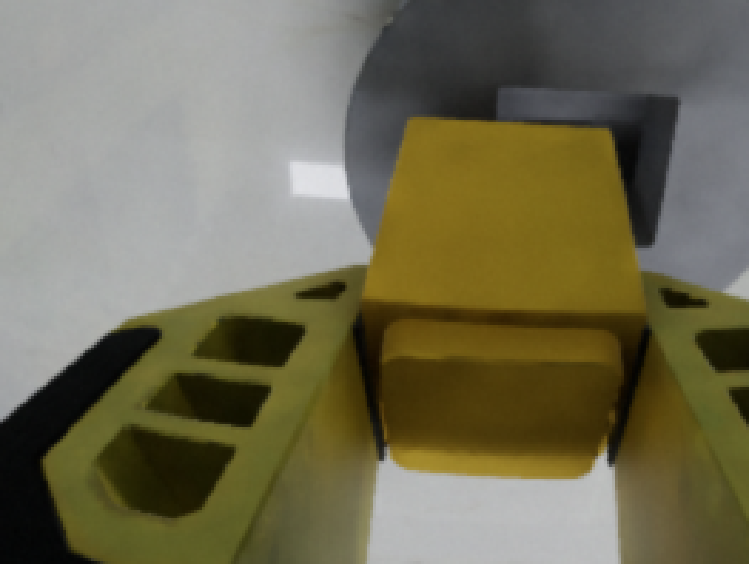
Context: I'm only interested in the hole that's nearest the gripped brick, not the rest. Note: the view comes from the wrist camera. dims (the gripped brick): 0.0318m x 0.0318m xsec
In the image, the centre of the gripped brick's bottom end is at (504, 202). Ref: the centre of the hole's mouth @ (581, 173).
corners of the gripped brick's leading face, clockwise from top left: (407, 115), (612, 128), (585, 275), (411, 264)
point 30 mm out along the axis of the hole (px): (599, 269)
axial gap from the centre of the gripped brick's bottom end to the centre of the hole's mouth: 15.3 mm
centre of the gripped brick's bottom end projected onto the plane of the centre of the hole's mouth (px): (505, 159)
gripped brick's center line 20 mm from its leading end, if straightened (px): (502, 276)
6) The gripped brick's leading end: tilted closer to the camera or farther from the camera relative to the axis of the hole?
closer
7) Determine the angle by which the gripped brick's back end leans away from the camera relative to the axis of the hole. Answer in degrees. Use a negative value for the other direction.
6.8
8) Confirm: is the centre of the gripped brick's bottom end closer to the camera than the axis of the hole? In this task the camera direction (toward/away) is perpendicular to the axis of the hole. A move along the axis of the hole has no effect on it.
yes
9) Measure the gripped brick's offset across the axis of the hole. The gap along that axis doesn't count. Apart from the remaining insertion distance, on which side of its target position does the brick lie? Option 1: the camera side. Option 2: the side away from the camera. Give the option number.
1
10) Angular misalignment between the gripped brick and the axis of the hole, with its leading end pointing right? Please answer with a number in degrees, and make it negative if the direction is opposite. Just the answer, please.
1.2
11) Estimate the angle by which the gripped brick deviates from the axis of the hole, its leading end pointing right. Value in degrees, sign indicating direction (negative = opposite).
1.2
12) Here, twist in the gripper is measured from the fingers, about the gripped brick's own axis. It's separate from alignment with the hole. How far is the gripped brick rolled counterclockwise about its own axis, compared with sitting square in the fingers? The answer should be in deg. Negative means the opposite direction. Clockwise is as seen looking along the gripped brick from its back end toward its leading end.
-1.4
